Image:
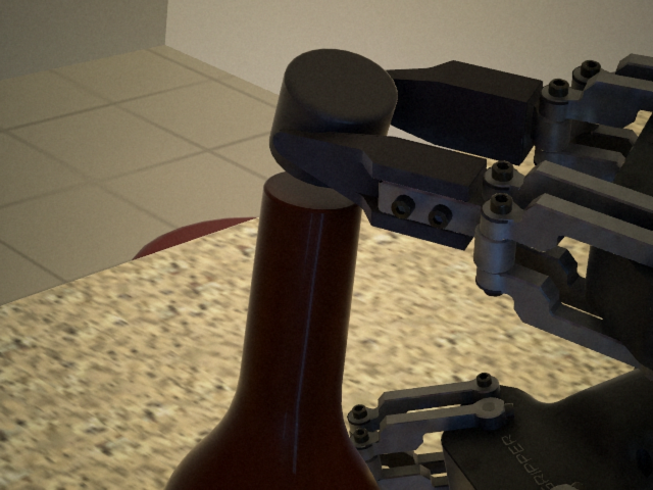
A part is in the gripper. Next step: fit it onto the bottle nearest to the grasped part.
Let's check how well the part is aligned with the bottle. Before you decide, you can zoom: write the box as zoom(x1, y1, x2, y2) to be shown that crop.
zoom(240, 30, 500, 290)
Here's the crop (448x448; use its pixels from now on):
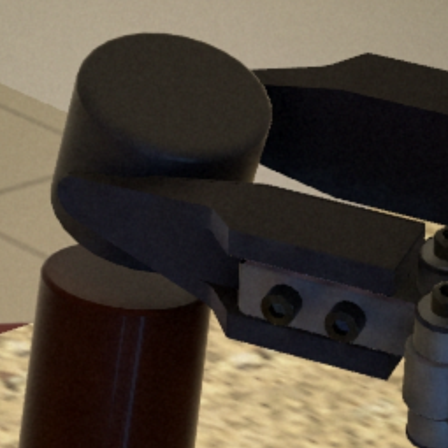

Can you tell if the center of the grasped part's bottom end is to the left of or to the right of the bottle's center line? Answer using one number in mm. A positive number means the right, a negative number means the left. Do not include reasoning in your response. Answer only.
2

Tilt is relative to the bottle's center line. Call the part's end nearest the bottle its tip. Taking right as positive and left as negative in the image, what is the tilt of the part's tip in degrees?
-6.1°

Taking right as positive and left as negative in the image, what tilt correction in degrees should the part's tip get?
6.1°

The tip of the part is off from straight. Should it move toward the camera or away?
toward

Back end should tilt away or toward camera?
away

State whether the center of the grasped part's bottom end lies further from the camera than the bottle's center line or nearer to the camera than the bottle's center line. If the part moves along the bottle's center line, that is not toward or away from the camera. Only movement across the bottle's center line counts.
further
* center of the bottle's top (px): (127,274)
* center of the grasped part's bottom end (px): (145,207)
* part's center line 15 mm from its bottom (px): (164,135)
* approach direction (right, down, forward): [-0.11, 0.89, 0.44]
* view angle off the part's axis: 50.5 degrees
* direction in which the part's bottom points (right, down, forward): [-0.20, 0.70, 0.68]
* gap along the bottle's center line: 10 mm
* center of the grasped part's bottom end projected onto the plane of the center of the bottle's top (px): (138,266)
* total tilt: 18.5 degrees
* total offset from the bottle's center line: 4 mm
